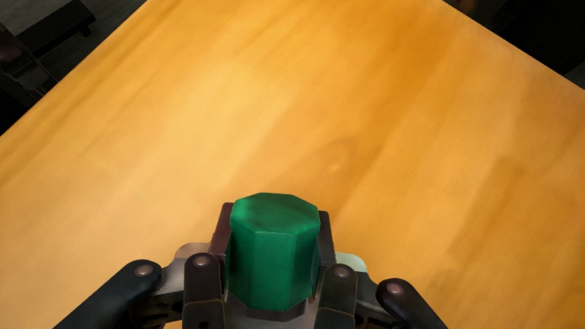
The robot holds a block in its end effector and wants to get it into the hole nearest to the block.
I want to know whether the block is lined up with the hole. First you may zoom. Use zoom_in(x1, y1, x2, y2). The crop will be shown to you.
zoom_in(170, 149, 350, 329)
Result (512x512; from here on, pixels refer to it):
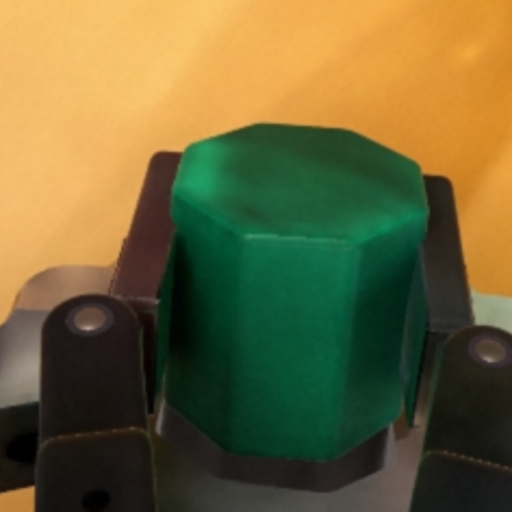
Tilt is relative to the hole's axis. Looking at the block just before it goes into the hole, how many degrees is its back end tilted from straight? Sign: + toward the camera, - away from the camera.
+12°
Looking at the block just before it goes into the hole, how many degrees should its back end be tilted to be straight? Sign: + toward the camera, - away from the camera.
-12°
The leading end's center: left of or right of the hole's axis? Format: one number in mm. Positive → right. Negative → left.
-0.1
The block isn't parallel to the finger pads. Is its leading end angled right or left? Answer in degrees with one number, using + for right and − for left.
1
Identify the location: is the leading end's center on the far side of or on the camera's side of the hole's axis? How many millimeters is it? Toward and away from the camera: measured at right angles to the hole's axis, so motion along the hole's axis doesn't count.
far side, 0.2 mm
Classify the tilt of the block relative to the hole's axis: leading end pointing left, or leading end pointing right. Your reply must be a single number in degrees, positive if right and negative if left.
3
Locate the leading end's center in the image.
(284, 380)
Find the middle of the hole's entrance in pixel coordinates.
(278, 421)
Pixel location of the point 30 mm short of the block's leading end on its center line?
(298, 218)
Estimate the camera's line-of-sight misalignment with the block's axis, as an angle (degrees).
53 deg
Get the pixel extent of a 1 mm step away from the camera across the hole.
3.0
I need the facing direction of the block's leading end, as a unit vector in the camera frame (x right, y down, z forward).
[-0.09, 0.94, 0.34]
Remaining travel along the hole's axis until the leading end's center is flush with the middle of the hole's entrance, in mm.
7.1 mm
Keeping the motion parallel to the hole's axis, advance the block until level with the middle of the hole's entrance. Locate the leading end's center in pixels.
(278, 421)
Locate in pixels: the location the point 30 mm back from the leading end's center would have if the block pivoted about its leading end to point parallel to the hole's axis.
(311, 204)
